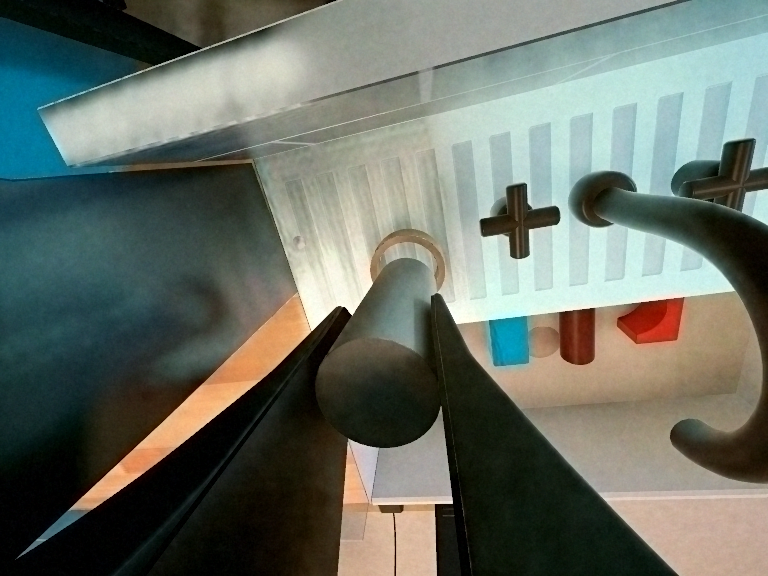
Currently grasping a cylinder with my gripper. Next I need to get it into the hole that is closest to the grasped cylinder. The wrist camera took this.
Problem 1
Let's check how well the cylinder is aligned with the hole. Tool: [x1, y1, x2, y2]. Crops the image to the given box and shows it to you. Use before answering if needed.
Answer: [230, 180, 520, 470]
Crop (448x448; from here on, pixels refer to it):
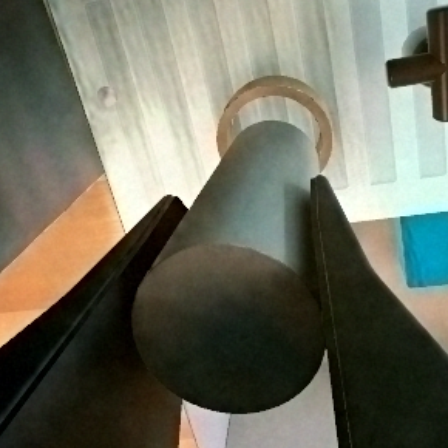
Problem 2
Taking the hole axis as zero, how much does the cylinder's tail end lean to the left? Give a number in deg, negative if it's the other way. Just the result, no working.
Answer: 2
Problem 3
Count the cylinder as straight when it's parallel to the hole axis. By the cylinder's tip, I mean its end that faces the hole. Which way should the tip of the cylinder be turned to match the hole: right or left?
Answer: Left
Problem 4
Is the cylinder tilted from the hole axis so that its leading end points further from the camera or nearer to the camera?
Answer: Further
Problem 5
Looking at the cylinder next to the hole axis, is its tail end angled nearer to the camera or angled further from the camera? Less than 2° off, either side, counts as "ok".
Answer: Nearer
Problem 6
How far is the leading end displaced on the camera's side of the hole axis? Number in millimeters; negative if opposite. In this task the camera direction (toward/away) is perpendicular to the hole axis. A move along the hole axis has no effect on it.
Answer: -1.4
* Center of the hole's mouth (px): (273, 142)
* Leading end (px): (272, 165)
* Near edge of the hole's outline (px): (280, 96)
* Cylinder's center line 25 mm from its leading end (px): (265, 191)
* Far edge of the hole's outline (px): (268, 184)
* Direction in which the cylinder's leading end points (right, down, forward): [0.14, -0.28, 0.95]
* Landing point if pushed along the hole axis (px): (274, 146)
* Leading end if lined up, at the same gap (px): (271, 160)
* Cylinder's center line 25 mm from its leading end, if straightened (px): (267, 200)
